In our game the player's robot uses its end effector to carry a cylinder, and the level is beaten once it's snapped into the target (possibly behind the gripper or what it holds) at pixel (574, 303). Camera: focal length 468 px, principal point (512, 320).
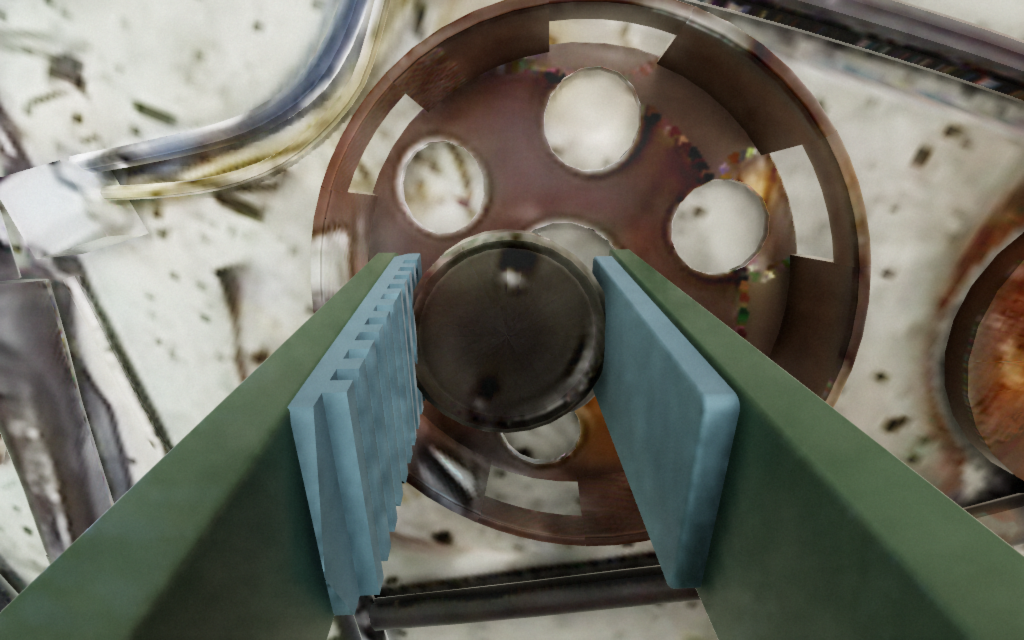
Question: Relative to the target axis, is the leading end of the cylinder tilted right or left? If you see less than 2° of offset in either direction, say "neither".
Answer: Left
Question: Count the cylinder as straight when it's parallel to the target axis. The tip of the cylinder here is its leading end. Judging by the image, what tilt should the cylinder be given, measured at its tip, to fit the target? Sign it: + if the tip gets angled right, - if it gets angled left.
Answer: 8°
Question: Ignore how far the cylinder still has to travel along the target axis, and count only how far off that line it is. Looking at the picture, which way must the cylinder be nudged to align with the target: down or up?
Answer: Up
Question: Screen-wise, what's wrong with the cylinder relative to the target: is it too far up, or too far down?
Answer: It's too far down on the screen.
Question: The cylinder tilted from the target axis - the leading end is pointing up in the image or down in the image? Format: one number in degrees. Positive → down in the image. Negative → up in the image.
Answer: -1
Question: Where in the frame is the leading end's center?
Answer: (505, 321)
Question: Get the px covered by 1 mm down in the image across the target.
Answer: 5.5
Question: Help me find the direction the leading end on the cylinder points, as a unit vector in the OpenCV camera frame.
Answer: [-0.04, -0.25, 0.97]
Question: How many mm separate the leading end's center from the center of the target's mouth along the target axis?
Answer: Can't tell exactly when looking along the axis: roughly 0 to 11 mm. A side view would help.
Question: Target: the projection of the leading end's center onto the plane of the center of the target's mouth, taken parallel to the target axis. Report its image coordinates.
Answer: (506, 318)
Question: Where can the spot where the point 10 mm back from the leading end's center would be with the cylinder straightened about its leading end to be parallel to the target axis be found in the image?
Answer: (498, 335)
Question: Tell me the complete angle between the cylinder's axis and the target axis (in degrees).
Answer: 8
